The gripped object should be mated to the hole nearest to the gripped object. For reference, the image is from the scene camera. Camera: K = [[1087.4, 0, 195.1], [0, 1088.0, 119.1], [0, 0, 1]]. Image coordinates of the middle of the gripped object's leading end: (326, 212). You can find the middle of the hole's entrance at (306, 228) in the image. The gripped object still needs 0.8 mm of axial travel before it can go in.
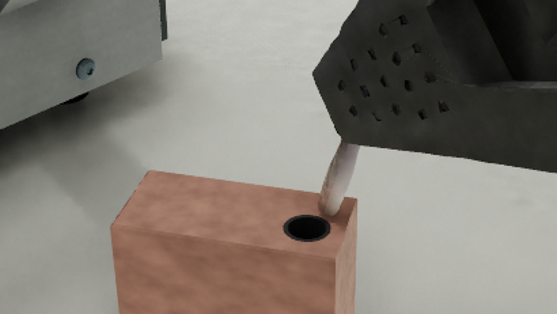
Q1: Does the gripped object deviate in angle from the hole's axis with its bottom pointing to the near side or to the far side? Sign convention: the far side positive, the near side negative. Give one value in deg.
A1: 0
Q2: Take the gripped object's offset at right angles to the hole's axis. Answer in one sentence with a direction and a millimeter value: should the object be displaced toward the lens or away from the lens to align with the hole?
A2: It should be displaced 3.5 mm toward the lens.
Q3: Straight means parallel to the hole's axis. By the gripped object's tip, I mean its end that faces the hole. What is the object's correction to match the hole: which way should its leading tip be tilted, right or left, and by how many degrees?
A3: Right, 14 degrees
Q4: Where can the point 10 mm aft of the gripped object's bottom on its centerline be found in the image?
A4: (341, 161)
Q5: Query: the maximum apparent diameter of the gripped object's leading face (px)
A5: 22 px
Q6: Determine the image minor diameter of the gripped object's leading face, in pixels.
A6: 12 px
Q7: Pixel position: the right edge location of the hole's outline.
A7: (326, 228)
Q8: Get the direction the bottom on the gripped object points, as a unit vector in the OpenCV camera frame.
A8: [-0.19, 0.84, 0.50]
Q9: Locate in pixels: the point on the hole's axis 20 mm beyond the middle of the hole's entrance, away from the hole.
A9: (307, 120)
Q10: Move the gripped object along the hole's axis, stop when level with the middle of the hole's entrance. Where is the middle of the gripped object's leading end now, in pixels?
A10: (326, 215)
